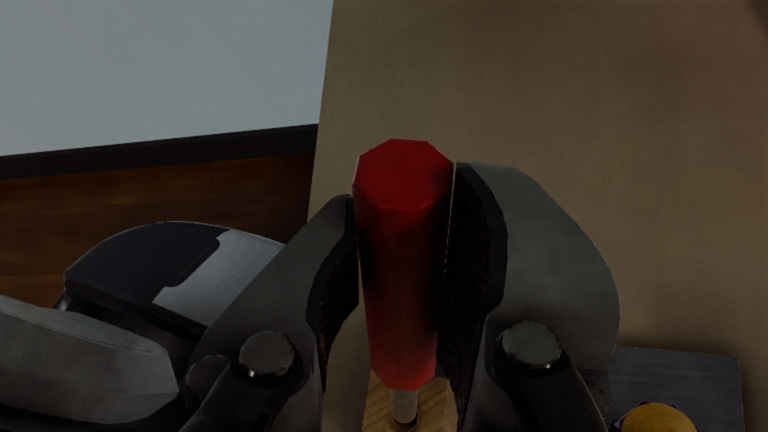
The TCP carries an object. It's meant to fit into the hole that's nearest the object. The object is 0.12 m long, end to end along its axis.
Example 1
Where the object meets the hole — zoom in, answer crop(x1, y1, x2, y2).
crop(340, 322, 450, 432)
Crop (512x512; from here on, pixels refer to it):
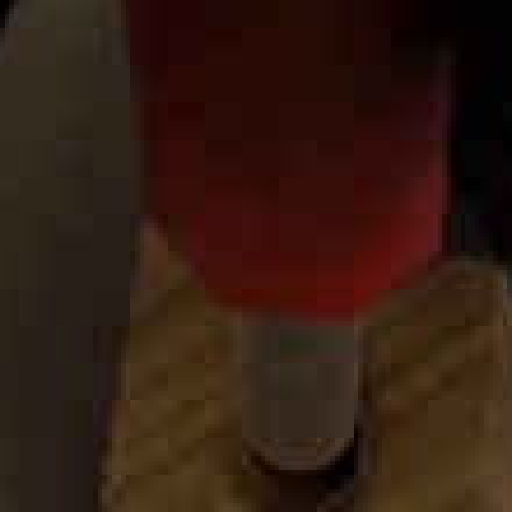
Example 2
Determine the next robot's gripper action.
Tilt the object's back end 13 degrees to the left and 14 degrees toward the bottom of the picture, pivoting on its leading end. Move the object 3.6 mm to the left. Then guide it straight in.
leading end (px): (299, 417)
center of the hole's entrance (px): (293, 434)
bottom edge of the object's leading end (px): (299, 475)
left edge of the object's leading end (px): (241, 414)
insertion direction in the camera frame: [0.25, 0.40, 0.88]
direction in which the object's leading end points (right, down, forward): [0.03, 0.63, 0.78]
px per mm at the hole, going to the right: 12.4
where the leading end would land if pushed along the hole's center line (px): (338, 435)
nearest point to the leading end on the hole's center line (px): (251, 417)
